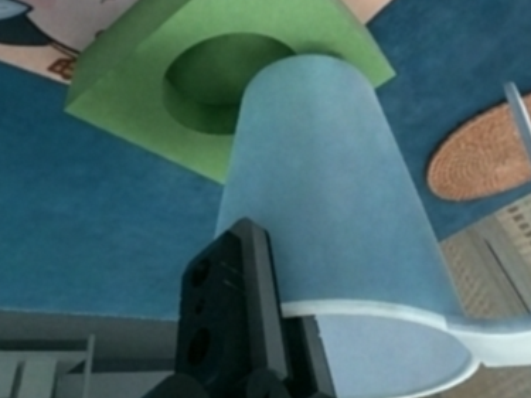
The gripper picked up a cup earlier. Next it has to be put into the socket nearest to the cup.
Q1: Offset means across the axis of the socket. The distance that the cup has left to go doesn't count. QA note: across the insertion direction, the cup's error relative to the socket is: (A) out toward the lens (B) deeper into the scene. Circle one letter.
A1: B
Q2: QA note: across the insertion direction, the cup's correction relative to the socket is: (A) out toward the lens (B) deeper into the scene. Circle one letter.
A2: A
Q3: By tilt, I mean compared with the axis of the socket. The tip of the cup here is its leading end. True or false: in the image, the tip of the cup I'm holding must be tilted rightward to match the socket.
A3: False
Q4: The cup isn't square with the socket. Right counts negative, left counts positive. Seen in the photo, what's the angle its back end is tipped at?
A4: 11°
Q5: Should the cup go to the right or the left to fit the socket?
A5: It should go to the left.
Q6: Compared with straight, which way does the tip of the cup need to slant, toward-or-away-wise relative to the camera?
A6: Toward the camera
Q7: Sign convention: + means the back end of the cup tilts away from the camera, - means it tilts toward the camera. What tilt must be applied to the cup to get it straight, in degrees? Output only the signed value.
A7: +6
